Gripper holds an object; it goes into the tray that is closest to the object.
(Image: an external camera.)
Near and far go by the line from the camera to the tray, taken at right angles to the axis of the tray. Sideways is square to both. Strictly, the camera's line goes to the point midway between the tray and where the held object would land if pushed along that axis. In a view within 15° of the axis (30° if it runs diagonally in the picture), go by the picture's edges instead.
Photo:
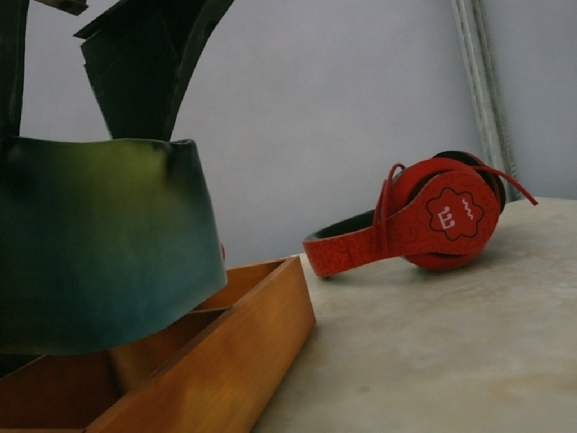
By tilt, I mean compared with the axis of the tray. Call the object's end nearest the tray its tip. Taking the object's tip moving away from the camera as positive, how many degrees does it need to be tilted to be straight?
-3°

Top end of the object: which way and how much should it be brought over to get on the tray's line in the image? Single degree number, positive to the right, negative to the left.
-4°

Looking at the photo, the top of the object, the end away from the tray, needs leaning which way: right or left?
left

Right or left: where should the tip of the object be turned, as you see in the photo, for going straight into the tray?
right

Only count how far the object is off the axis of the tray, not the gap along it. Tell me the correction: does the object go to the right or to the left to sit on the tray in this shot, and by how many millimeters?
To the left, 15.5 millimeters

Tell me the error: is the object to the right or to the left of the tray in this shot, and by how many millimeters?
To the right, 15.5 millimeters

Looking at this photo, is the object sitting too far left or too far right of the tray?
It's sitting too far right.
